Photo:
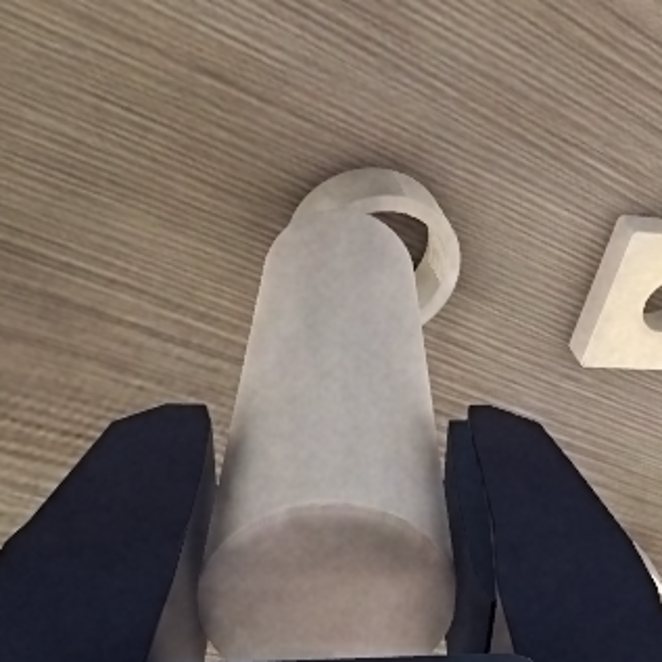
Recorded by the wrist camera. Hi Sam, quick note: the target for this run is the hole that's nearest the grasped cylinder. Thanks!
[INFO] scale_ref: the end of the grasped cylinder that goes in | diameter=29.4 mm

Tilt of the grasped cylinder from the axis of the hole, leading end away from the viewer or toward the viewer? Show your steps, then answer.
Leading end at (339, 277)
50 mm back along its center line: (334, 414)
If it were straight, that would be at (401, 441)
The difference has a component of 44.5 px toward the viewer
At about 4.84 px/mm, that's 44.5 / 4.84 = 9.2 mm
Its back end leans asin(9.2 / 50) = 11° that way, so its leading end points away from the viewer
Final answer: Away

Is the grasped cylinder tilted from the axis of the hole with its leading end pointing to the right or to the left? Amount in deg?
9 degrees right

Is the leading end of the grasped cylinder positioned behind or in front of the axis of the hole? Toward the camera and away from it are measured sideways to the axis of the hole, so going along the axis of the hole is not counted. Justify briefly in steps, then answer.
Leading end at (339, 277), hole at (380, 273)
Gap along the axis ≈ 32.3 mm
Pushed straight in, it lands at (311, 203)
Its miss has a component of 90.1 px toward the viewer
Scale that way ≈ 3.73 px/mm
Offset = 90.1 / 3.73 = 24.2 mm
Final answer: In front
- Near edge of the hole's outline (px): (357, 217)
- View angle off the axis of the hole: 34 degrees
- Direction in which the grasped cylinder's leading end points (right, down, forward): [-0.10, -0.49, 0.87]
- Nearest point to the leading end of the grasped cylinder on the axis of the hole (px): (414, 349)
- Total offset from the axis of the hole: 25.6 mm
